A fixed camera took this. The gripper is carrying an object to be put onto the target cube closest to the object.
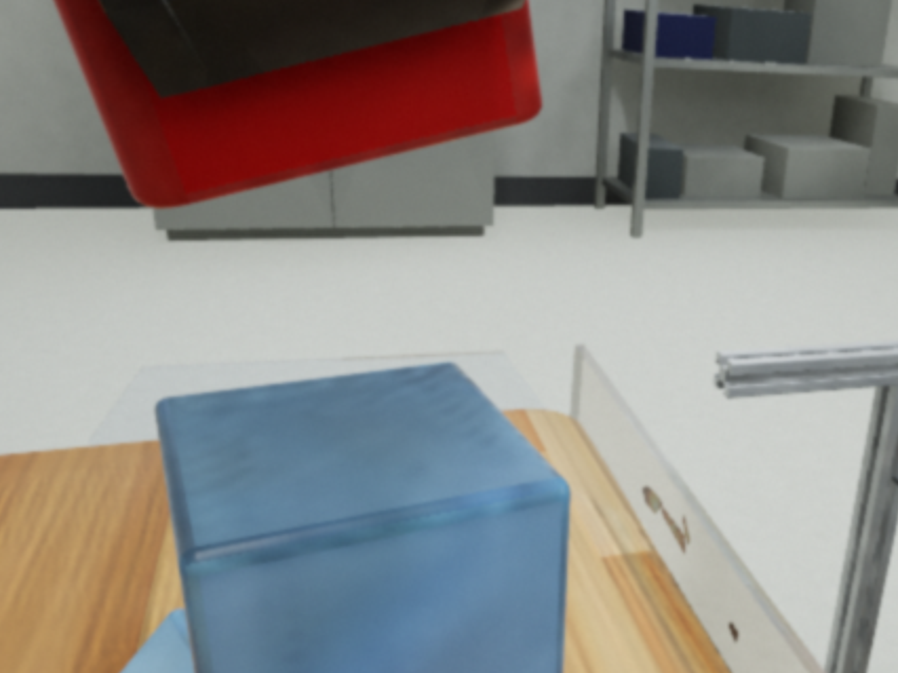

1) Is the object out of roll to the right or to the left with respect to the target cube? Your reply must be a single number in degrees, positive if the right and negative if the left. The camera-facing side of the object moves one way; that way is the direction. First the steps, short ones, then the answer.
Across its lower end, its midline runs from x=125, y=158 to x=486, y=79
Matched to the target cube, that would run from x=125, y=158 to x=486, y=79
So it's rolled about 0°
=> 0
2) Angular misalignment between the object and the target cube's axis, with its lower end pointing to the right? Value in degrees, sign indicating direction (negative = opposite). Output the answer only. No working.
11
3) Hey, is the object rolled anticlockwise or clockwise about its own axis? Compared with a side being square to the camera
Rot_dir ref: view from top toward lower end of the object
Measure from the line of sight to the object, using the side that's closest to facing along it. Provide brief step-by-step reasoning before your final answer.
Across its lower end, its midline runs from x=125, y=158 to x=486, y=79
Square to the camera, that would run from x=125, y=150 to x=493, y=84
So it's rolled about 8° anticlockwise
=> anticlockwise
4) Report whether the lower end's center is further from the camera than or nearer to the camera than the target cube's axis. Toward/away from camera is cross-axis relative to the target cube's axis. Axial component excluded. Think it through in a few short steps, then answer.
Lower end at x=318, y=115, target cube at x=350, y=435
Gap along the axis ≈ 25.4 mm
Pushed straight on, it lands at x=337, y=404
Its miss has a component of 31.6 px further from the camera
Scale that way ≈ 4.8 px/mm
Offset = 31.6 / 4.8 = 6.6 mm
=> further
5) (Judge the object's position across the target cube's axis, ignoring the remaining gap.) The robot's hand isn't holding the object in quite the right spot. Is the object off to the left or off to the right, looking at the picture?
It's off to the left.
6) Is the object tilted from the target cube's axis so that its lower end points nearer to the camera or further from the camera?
further
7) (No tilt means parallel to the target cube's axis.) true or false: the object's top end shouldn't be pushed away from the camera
false
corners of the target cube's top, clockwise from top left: x=150, y=393, x=458, y=356, x=577, y=482, x=175, y=563
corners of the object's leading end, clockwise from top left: x=115, y=112, x=433, y=49, x=557, y=119, x=139, y=220
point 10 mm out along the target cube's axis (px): x=343, y=324
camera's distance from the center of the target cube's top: 8.2 cm
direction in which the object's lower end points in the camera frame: [0.08, 0.83, 0.55]
